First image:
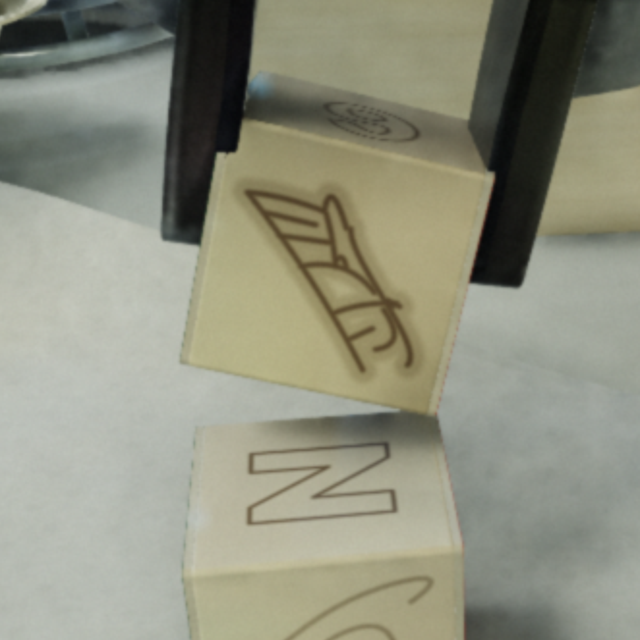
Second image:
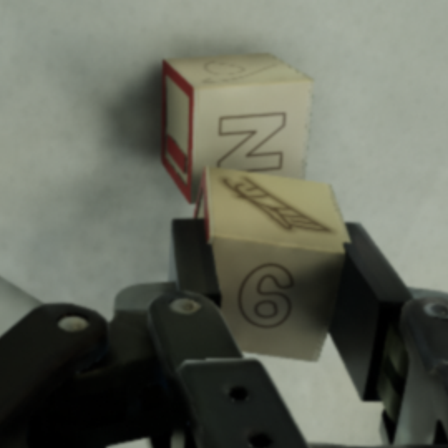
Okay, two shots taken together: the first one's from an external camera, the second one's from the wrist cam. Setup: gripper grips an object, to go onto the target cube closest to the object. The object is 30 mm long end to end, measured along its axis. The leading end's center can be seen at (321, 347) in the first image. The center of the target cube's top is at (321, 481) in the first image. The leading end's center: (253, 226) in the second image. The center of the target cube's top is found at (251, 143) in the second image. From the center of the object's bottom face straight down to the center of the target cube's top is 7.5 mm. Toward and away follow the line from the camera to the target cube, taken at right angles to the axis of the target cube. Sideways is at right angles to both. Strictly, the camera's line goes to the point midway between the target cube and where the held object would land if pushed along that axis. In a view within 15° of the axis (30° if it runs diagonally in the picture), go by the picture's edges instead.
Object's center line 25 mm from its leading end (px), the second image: (263, 289)
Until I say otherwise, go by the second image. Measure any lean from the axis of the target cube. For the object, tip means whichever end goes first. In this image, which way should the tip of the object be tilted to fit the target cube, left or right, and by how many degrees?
Left, 15 degrees
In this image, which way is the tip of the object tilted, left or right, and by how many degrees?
Right, 15 degrees
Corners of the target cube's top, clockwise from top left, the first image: (195, 423), (436, 405), (464, 547), (180, 573)
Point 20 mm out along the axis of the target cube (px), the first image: (309, 329)
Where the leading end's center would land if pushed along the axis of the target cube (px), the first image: (324, 399)
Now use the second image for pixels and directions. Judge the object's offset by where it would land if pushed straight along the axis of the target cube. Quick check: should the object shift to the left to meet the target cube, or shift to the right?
It should shift to the right.
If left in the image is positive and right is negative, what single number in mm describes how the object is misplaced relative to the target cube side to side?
+13.0 mm
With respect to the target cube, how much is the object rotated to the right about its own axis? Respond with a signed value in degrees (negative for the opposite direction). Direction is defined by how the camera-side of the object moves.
+8
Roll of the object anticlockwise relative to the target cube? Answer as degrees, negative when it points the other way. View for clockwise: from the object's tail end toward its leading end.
-8
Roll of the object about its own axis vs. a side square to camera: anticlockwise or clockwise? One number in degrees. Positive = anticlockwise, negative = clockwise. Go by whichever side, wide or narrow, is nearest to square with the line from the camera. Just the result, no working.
-20
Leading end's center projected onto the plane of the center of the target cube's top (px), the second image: (242, 213)
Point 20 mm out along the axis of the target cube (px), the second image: (283, 174)
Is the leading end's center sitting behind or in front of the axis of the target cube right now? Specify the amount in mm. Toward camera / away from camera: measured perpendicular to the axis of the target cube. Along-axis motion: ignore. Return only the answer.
Behind, 13.3 mm
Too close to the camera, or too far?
Too far.
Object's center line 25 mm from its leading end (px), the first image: (362, 156)
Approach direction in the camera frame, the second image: [-0.20, -0.42, 0.89]
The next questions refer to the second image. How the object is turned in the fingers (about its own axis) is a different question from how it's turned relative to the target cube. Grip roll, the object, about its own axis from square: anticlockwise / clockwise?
Clockwise
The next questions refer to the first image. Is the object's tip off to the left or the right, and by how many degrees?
The left, 15°
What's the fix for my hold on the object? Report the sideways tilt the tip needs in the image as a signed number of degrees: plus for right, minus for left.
15°
